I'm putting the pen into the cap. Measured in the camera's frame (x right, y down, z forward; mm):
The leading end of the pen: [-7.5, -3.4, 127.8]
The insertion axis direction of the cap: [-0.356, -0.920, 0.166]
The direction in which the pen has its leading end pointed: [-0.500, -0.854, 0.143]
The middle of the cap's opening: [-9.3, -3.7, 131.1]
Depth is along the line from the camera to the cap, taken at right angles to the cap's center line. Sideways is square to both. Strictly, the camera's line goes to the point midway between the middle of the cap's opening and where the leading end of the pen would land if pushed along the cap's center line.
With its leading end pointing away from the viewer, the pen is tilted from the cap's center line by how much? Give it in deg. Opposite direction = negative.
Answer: -1

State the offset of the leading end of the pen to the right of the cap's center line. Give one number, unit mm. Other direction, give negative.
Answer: 1

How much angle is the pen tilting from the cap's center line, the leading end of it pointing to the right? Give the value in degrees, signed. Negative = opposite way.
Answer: -9

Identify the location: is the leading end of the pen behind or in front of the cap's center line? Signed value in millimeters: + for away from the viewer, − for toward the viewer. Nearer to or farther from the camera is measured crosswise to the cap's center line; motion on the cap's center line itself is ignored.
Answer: -3
